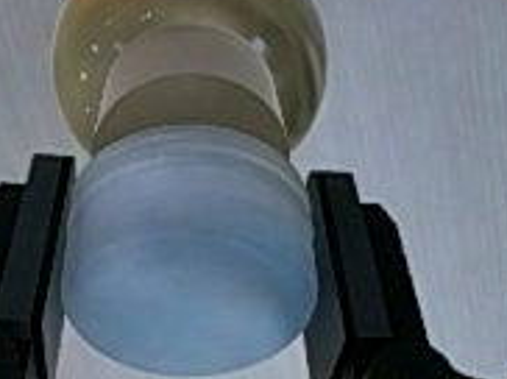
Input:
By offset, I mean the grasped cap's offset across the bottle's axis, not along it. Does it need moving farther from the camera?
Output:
No.
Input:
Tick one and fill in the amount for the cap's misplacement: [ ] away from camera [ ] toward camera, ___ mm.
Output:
Away from camera, 5.6 mm
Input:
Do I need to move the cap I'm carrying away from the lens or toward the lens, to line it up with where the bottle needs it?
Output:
I need to move it toward the lens.
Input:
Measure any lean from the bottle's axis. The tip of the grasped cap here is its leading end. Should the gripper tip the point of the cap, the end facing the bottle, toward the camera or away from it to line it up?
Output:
Away from it
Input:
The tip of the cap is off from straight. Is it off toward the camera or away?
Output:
toward
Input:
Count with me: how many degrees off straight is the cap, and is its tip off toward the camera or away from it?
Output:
12 degrees, toward the camera.
